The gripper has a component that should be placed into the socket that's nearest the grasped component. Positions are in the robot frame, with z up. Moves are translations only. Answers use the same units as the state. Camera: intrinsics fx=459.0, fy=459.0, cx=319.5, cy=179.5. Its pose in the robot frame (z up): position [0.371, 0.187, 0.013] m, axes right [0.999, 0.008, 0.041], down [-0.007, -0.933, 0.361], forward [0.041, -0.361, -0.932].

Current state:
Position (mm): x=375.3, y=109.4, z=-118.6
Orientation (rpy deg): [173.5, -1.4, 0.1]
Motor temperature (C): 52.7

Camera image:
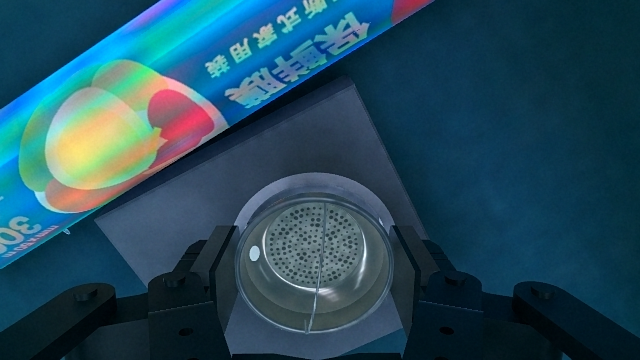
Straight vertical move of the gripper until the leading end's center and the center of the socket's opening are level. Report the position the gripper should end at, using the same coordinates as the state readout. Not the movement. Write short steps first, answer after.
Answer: Now at x=375.3, y=109.4, z=-118.6
Move by x=0.0, y=0.0, z=-18.4
x: 375.3 + 0.0 = 375.3
y: 109.4 + 0.0 = 109.4
z: -118.6 - 18.4 = -137.0
=> x=375.3, y=109.4, z=-137.0
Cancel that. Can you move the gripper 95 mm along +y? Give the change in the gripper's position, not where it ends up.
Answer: x=0.0, y=95.0, z=0.0
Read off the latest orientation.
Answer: [173.5, -1.4, 0.1]
